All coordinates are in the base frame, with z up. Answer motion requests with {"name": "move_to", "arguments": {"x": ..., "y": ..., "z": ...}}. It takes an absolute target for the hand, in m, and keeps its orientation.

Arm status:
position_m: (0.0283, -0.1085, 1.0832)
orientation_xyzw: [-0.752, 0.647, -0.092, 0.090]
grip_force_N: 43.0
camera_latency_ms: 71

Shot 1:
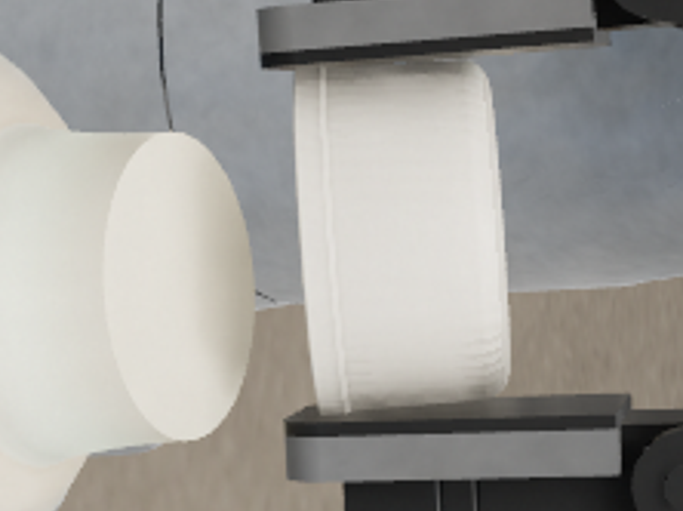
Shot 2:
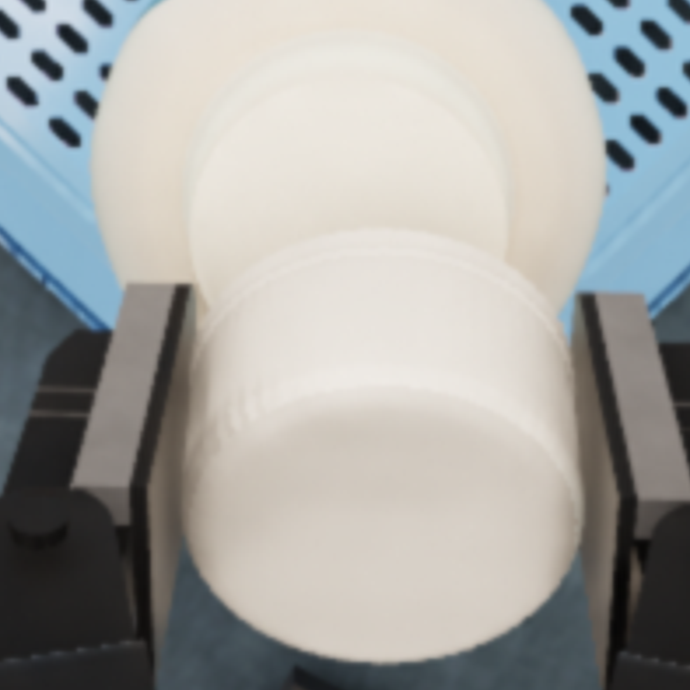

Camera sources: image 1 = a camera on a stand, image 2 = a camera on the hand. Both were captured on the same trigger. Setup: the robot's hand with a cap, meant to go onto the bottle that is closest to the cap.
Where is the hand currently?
(0.0283, -0.1085, 1.0832)
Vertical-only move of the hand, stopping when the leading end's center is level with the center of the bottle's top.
{"name": "move_to", "arguments": {"x": 0.0283, "y": -0.1085, "z": 1.0737}}
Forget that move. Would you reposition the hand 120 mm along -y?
{"name": "move_to", "arguments": {"x": 0.0283, "y": -0.2285, "z": 1.0832}}
